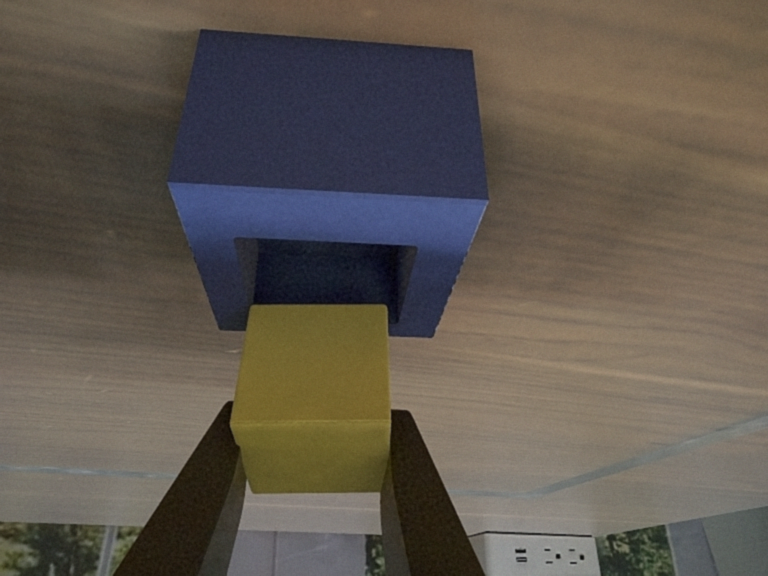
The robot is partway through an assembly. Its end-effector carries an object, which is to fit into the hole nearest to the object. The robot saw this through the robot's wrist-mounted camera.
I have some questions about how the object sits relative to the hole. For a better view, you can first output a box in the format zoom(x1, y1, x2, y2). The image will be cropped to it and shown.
zoom(130, 130, 560, 560)
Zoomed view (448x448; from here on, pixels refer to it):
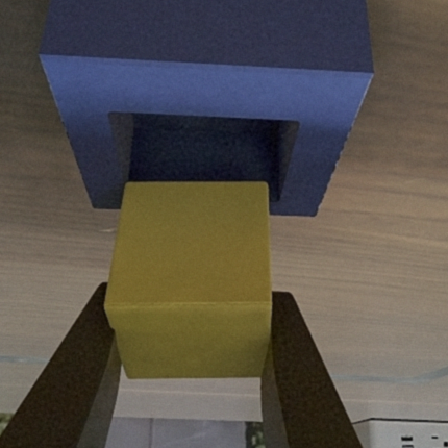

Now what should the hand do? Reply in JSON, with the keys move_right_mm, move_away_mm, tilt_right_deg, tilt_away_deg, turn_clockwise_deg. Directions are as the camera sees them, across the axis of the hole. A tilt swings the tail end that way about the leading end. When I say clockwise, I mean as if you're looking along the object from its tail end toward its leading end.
{"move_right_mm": 0.1, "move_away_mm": -17.4, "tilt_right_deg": 0, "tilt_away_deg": 14, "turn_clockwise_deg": 4}

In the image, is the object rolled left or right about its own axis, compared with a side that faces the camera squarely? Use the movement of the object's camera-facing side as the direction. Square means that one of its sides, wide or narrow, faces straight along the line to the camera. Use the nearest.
left

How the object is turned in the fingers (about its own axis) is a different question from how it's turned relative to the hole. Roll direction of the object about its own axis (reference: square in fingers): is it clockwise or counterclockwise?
counterclockwise

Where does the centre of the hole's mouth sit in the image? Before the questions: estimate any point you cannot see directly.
[204, 162]

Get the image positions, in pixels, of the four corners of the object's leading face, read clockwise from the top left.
[124, 180], [268, 180], [264, 261], [142, 262]

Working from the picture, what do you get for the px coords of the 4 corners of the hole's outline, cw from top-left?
[106, 111], [300, 120], [279, 202], [126, 196]

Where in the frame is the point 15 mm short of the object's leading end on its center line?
[196, 294]

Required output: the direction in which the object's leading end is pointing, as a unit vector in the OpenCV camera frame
[-0.02, -0.73, 0.69]

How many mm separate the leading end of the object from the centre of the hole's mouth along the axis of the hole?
3 mm

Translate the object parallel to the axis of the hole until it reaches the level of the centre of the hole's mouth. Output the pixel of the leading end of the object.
[201, 207]

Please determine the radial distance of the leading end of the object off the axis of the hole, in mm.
17

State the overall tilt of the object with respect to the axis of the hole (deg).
14.4
